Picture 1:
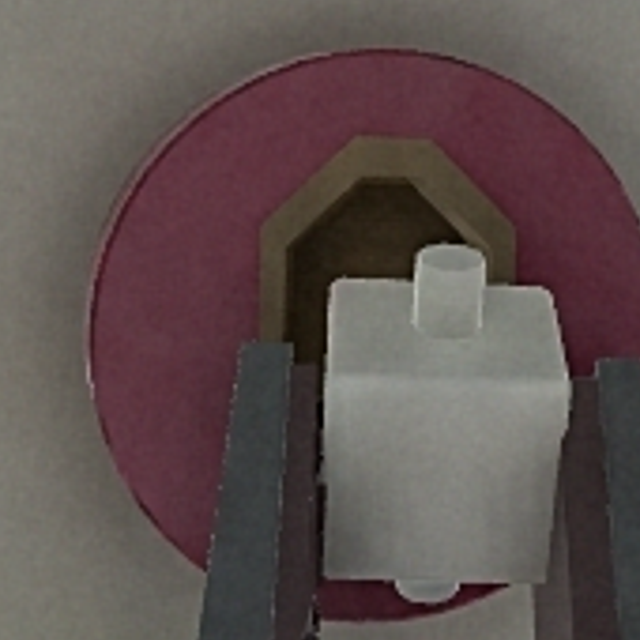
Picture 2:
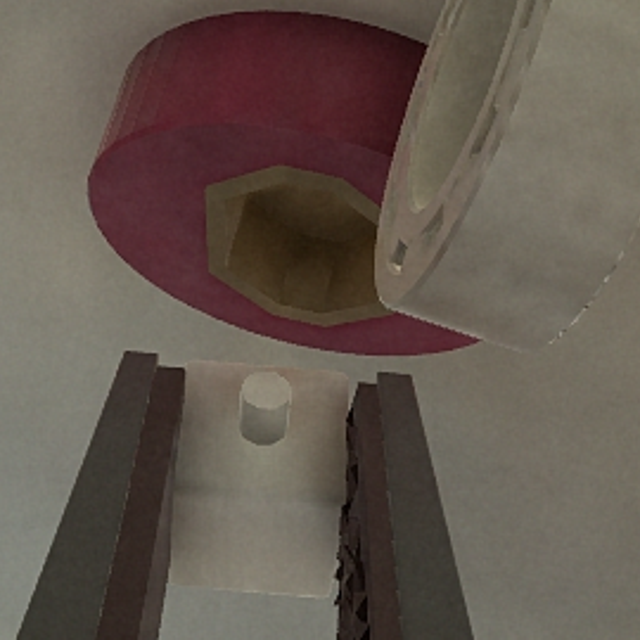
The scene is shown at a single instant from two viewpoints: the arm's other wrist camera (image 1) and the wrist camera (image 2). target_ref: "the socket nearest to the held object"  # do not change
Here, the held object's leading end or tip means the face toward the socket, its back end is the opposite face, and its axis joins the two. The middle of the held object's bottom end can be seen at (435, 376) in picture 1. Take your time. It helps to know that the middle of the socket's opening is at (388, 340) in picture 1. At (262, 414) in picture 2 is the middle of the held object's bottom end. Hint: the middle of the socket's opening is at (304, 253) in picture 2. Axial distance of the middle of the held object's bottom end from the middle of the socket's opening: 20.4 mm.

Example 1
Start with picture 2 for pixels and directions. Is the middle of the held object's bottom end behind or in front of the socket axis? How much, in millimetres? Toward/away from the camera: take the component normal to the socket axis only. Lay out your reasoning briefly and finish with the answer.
Picture 2: leading end at (262, 414), socket at (304, 253)
Picture 1: leading end at (435, 376), socket at (388, 340)
Let g be the gap along the axis, d the offset away from picture 2's camera, and s the offset to the right in picture 2
s ≈ 0.1 mm
In picture 2 it looks 18.0 mm out along the axis: 0.89 g + 0.46 d = 18.0
In picture 1 it looks 0.2 mm across the axis (down is positive): -0.87 d + 0.5 s = 0.2
Solving: g = 20.3 mm, d = -0.2 mm
Answer: In front, 0.2 mm
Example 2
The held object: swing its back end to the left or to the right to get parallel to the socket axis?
Left
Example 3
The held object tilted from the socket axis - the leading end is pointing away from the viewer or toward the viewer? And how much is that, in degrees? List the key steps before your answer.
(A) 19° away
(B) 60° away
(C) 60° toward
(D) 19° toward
If it were straight, the held object would be seen about 69° from end-on
It's seen about 50° from end-on
Its back end leans 69 - 50 = 19° toward the viewer, so its leading end points away from the viewer
Answer: A
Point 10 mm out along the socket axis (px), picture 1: (410, 356)
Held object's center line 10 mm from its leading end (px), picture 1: (439, 436)
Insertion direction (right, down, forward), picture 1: [-0.28, -0.09, 0.96]
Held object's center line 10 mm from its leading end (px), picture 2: (257, 489)
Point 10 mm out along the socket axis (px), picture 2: (284, 330)
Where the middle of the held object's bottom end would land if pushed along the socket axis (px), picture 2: (304, 252)
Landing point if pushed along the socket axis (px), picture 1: (387, 342)
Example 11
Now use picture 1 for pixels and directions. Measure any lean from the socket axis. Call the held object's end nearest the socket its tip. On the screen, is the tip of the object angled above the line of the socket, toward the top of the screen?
Yes
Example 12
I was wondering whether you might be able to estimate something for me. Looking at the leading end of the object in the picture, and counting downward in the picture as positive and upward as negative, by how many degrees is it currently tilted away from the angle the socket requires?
-18°
